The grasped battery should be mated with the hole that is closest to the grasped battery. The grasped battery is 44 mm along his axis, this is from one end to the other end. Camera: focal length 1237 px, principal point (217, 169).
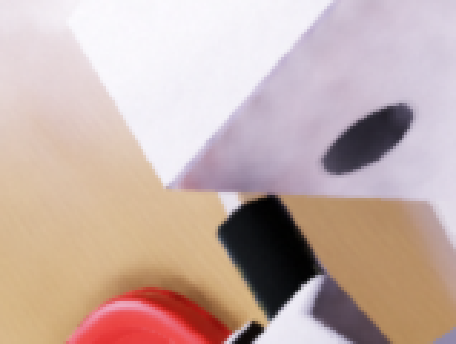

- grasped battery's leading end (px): (242, 207)
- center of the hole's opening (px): (368, 141)
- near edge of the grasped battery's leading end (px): (234, 199)
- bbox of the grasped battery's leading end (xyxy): [211, 185, 272, 227]
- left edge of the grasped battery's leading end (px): (211, 226)
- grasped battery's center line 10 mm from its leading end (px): (279, 267)
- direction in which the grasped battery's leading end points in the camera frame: [-0.50, -0.80, 0.32]
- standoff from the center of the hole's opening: 1.1 mm
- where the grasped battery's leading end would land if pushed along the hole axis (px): (238, 201)
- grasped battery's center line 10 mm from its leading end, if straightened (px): (278, 264)
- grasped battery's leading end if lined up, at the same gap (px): (371, 146)
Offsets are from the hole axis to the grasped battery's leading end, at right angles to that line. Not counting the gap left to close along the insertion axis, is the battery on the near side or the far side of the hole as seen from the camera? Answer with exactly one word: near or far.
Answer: near
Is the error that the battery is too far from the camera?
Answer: No
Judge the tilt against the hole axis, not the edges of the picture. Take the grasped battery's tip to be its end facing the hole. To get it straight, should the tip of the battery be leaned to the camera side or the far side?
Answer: Lean it 8° to the far side.
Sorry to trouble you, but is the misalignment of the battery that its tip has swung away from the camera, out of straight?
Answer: No
